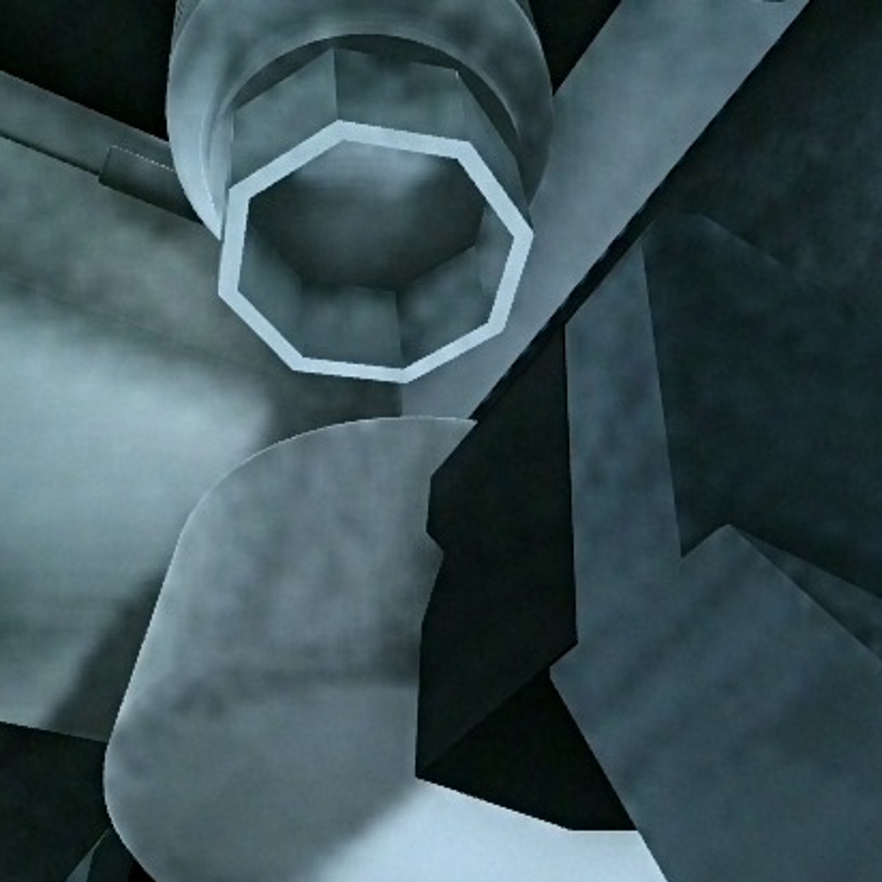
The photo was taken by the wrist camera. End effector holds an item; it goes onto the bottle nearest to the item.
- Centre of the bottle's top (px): (375,264)
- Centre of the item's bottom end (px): (446,617)
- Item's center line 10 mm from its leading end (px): (425,775)
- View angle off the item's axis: 51°
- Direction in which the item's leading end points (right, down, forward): [0.07, -0.72, 0.70]
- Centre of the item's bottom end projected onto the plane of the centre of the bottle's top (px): (401,230)
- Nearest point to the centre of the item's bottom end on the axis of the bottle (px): (410,652)

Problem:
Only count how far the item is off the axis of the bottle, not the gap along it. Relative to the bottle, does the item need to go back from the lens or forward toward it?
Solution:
Back from the lens, 3 mm.

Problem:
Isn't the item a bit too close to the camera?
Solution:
Yes

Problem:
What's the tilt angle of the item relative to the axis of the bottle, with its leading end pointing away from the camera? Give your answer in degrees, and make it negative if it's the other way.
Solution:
2

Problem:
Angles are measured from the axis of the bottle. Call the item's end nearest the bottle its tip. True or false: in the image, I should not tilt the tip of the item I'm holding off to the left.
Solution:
False
